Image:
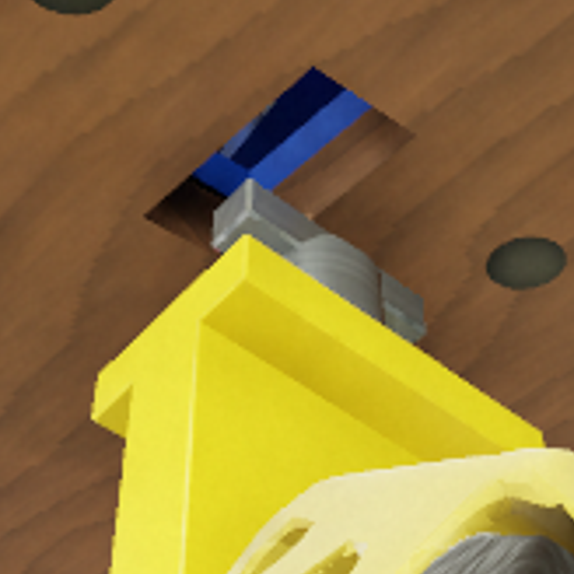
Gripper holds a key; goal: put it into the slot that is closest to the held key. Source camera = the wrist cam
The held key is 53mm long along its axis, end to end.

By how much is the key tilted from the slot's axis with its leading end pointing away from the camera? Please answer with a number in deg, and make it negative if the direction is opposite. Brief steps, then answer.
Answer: If it were straight, the key would be seen about 49° from end-on
It's seen about 37° from end-on
Its rear end leans 49 - 37 = 12° nearer to the camera, so its leading end points further from the camera
Answer: 12
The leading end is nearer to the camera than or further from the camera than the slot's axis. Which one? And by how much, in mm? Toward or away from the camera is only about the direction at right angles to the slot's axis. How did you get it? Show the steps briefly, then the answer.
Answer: Leading end at (321, 256), slot at (276, 176)
Gap along the axis ≈ 3.8 mm
Pushed straight in, it lands at (319, 215)
Its miss has a component of 40.4 px further from the camera
Scale that way ≈ 10.02 px/mm
Offset = 40.4 / 10.02 = 4.0 mm
Answer: 4.0 mm further
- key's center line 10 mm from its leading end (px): (324, 351)
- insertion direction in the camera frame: [-0.05, -0.79, 0.61]
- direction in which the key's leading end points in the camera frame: [-0.04, -0.66, 0.75]
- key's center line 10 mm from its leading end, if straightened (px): (326, 372)
